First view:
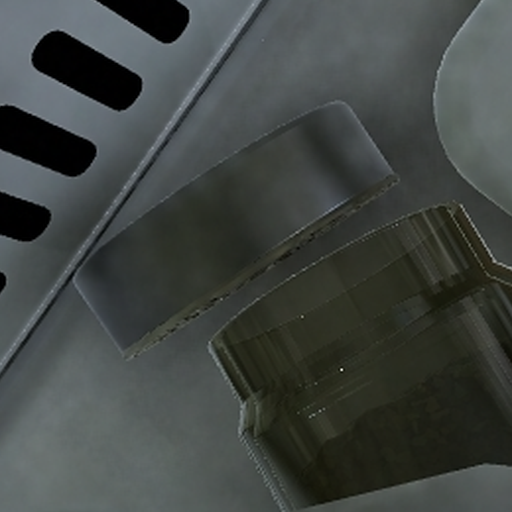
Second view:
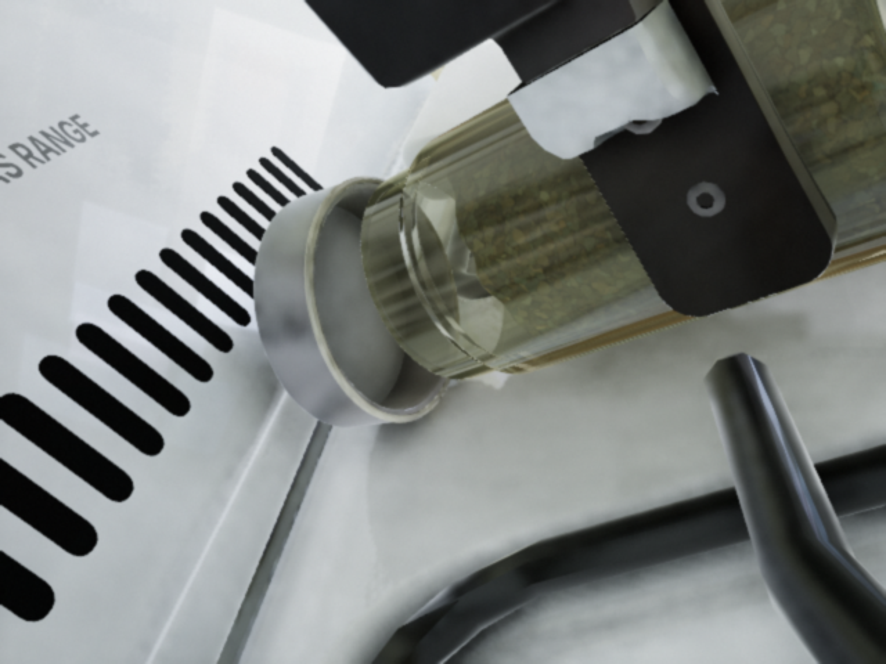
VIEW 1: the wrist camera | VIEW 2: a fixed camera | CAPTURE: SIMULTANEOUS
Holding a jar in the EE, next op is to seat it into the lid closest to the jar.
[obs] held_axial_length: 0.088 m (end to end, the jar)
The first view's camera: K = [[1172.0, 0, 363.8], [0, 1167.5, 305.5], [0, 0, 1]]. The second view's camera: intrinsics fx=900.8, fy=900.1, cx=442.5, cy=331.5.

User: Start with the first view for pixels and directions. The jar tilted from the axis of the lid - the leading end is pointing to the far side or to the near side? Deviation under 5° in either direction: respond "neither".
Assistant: far side
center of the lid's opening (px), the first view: (262, 269)
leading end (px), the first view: (334, 276)
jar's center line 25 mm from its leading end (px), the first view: (425, 431)
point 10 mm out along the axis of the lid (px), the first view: (302, 328)
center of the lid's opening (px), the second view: (391, 297)
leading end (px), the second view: (439, 275)
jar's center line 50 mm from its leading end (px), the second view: (680, 171)
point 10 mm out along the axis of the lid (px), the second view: (437, 287)
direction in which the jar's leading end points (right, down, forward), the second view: [-0.73, 0.28, 0.62]
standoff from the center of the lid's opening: 6 mm
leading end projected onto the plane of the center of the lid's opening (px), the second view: (411, 281)
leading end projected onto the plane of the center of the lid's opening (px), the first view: (308, 238)
